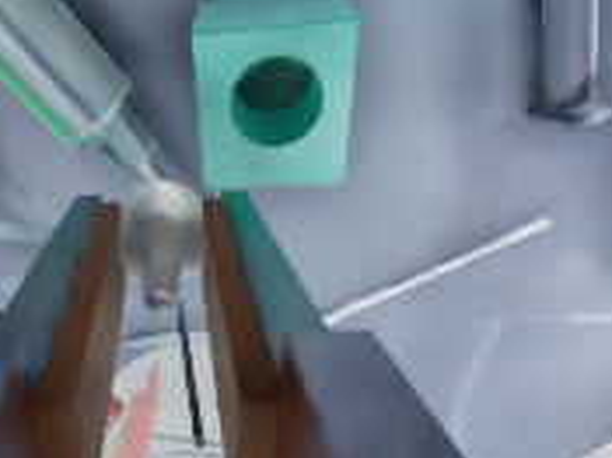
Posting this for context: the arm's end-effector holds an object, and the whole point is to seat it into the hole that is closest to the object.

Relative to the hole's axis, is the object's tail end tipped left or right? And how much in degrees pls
right, 6°

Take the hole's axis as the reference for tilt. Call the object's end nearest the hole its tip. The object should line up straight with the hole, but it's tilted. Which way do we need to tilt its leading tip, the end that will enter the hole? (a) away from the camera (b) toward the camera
a

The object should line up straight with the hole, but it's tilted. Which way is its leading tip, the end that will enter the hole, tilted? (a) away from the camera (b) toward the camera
b

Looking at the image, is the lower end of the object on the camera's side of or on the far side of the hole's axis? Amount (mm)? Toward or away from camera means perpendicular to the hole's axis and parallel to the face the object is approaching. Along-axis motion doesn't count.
far side, 10 mm

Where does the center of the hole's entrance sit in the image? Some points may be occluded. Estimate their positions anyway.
(275, 103)

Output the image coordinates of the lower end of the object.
(162, 216)

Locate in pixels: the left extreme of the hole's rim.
(229, 101)

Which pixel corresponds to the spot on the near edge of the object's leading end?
(162, 180)

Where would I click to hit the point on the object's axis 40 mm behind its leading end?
(155, 439)

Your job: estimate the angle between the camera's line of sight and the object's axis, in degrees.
34°

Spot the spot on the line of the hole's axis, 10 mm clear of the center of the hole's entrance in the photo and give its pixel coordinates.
(278, 126)

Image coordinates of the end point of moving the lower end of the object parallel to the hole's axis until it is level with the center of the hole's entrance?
(176, 153)
